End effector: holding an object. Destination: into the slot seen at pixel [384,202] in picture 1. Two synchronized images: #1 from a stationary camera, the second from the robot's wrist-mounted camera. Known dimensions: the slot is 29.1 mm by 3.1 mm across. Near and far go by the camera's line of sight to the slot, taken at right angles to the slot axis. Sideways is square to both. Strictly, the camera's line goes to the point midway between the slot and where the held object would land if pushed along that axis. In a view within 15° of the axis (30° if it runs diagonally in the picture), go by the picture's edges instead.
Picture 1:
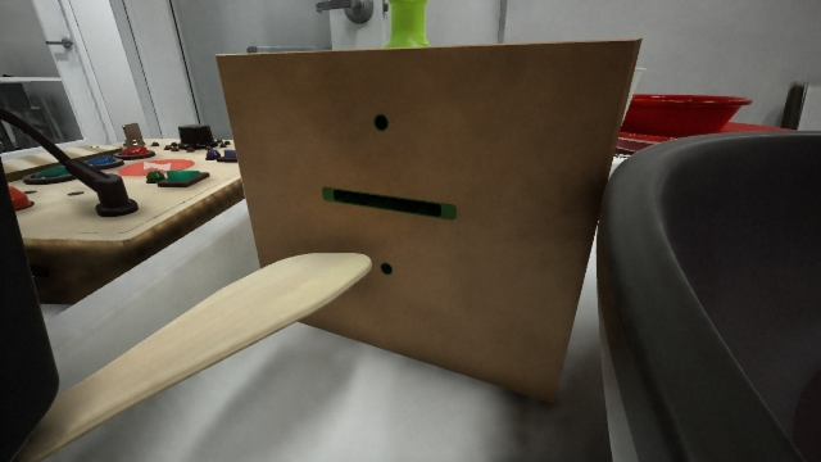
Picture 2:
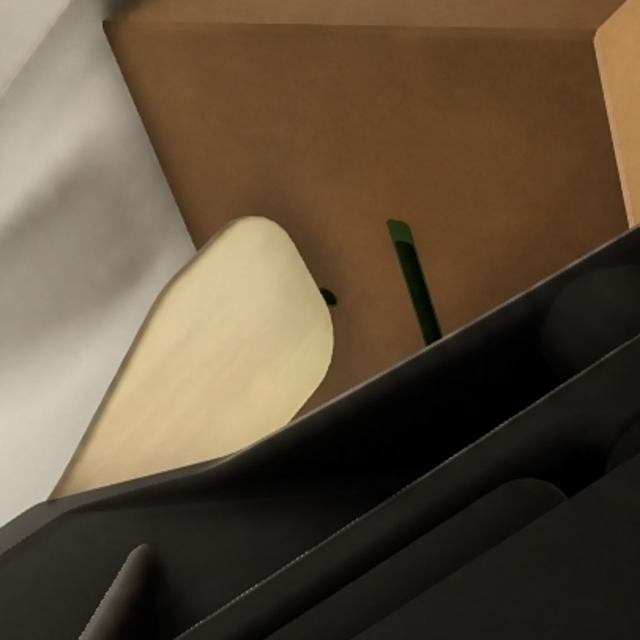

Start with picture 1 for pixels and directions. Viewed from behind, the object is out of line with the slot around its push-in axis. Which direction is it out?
Counterclockwise

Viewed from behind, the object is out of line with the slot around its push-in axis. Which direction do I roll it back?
Clockwise

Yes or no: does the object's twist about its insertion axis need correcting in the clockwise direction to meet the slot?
Yes

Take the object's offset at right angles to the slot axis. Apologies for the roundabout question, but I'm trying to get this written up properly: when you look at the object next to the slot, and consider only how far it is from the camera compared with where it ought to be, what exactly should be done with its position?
Move it closer to the camera

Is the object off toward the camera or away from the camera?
away from the camera

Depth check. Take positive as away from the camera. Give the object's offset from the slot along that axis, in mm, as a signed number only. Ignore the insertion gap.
+17.2

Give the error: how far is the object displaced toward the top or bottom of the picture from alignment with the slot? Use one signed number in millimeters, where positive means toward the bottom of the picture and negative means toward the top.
+4.0 mm

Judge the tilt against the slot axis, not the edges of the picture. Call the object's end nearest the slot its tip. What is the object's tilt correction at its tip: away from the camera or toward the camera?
The tip needs 3° toward the camera.

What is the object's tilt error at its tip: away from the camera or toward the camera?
The tip is off by 3° away from the camera.

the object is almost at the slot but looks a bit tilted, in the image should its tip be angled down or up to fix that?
its tip should be angled up.

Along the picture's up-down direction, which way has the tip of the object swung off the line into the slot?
Downward

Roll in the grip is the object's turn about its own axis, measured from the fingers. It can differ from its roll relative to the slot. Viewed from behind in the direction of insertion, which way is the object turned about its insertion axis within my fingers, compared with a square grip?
Clockwise
